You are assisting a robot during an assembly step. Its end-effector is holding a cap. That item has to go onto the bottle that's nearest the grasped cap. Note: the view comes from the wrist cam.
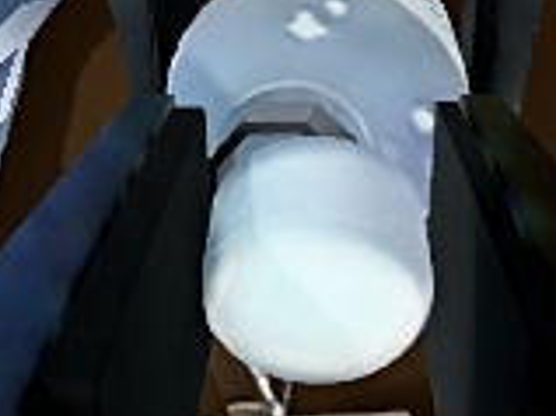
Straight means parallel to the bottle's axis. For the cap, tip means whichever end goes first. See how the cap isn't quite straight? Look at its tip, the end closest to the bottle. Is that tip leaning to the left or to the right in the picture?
Left
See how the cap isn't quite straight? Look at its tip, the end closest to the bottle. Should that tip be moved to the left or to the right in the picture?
Right
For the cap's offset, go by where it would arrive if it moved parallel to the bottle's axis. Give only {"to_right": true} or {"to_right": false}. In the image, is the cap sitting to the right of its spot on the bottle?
{"to_right": true}
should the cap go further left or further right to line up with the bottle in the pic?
further left
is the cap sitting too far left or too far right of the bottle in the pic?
too far right
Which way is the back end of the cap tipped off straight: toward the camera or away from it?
The back end is tipped away from the camera.
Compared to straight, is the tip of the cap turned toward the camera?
Yes
